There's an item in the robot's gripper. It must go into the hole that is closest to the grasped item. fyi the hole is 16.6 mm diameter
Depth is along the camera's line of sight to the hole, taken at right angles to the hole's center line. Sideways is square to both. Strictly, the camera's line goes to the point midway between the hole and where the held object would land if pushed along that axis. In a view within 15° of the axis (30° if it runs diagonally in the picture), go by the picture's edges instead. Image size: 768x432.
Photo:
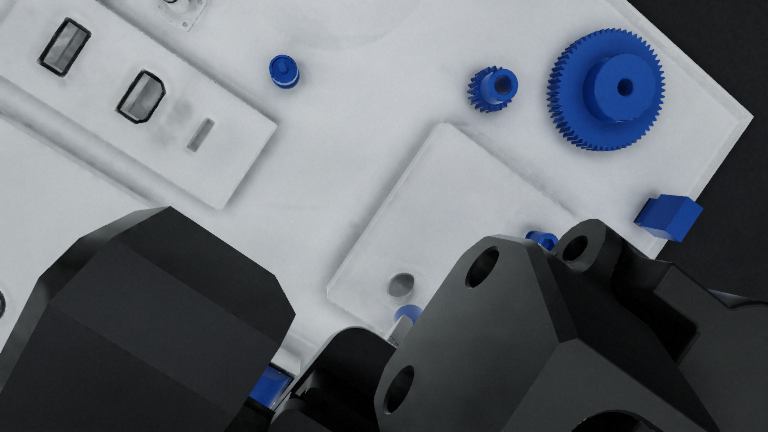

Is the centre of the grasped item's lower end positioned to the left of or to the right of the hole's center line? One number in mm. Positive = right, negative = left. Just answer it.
-5.3

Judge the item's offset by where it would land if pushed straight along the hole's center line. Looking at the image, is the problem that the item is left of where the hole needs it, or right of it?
It's left of it.

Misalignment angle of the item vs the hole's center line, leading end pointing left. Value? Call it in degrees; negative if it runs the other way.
-6

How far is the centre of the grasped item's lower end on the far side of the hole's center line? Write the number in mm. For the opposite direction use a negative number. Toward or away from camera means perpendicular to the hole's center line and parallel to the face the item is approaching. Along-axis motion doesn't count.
6.7

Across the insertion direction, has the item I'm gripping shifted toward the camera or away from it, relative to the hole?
It has shifted away from the camera.

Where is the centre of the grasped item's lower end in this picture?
(409, 320)

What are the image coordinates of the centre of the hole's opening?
(403, 289)

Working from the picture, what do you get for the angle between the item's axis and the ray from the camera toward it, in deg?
23

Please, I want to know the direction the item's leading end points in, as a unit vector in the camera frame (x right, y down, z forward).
[-0.05, -0.16, 0.99]

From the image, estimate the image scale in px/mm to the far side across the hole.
1.9

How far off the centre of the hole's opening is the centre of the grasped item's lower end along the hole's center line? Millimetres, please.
21.2 mm

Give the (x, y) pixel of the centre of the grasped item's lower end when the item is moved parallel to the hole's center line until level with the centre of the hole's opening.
(401, 305)

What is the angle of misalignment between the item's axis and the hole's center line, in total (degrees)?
6
